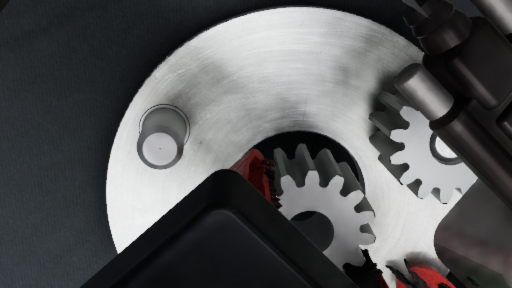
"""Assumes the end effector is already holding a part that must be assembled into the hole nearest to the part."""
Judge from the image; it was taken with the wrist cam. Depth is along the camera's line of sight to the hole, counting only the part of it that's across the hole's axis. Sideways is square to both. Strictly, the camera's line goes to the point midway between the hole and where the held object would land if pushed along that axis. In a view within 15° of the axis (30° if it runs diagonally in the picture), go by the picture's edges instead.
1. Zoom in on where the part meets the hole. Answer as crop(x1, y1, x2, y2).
crop(140, 8, 420, 288)
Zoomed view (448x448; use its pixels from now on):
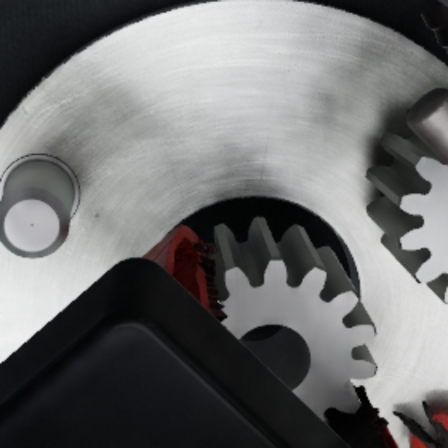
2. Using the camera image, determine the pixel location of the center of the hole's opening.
(250, 304)
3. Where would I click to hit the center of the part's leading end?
(254, 309)
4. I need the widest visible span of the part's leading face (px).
194 px
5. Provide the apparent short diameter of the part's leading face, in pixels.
177 px
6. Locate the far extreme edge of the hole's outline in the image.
(288, 396)
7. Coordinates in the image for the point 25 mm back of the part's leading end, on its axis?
(270, 359)
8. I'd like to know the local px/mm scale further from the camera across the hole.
4.1
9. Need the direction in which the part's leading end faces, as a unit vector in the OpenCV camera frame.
[-0.06, -0.30, 0.95]
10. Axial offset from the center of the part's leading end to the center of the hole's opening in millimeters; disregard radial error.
10.5 mm
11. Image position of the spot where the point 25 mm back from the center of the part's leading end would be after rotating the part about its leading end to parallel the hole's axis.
(273, 355)
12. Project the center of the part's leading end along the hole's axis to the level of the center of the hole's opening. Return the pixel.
(247, 292)
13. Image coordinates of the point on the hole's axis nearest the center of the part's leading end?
(257, 321)
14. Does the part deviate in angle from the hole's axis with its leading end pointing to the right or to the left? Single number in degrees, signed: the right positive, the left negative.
2
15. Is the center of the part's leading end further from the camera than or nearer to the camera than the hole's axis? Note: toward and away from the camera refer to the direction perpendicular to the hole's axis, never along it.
nearer
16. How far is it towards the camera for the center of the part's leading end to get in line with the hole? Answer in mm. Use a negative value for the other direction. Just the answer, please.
-2.9
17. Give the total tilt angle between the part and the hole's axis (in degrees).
3 degrees
